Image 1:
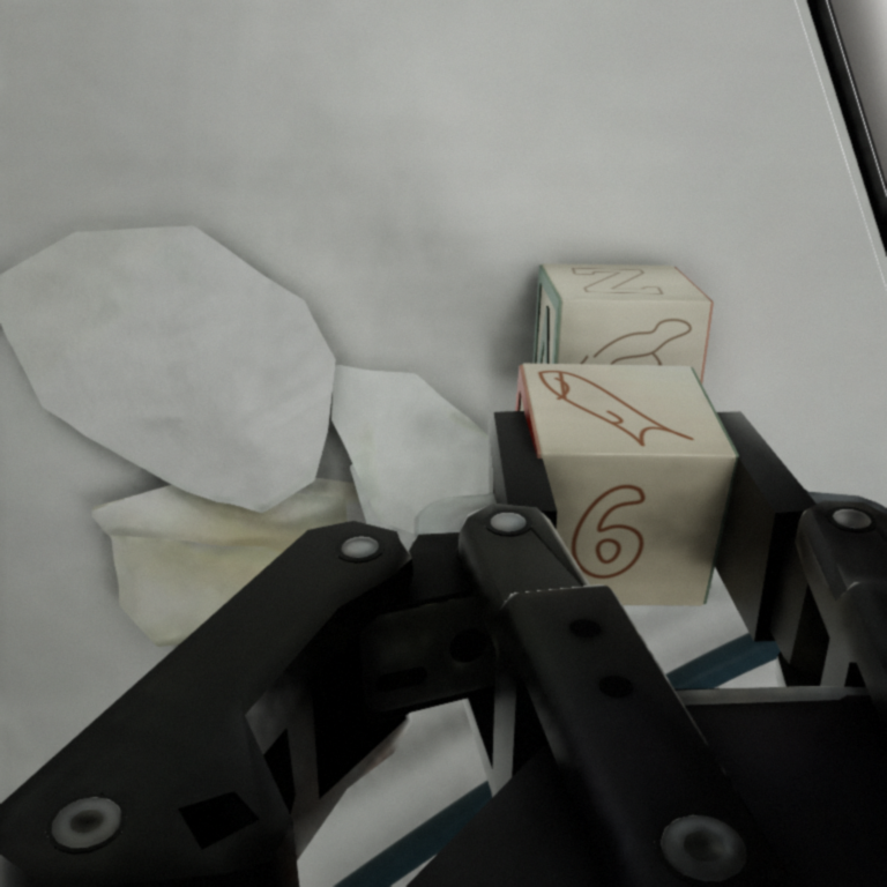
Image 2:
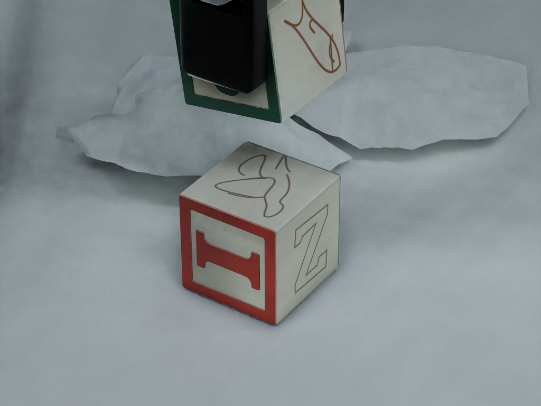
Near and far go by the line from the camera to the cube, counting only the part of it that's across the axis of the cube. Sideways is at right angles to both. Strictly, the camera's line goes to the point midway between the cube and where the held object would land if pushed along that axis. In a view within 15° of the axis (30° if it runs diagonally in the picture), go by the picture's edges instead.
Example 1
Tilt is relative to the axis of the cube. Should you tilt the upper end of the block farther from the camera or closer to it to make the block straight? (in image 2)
closer

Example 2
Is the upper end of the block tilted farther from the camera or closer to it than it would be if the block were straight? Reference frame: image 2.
farther

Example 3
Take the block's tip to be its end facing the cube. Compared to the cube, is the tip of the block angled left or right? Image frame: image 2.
Right.

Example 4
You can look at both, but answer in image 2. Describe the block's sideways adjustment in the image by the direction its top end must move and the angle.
Right, 6.4°

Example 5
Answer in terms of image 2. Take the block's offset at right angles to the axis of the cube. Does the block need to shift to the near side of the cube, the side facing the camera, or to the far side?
near

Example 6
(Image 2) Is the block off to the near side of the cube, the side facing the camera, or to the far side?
far

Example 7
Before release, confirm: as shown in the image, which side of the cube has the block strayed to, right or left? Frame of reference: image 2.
Right
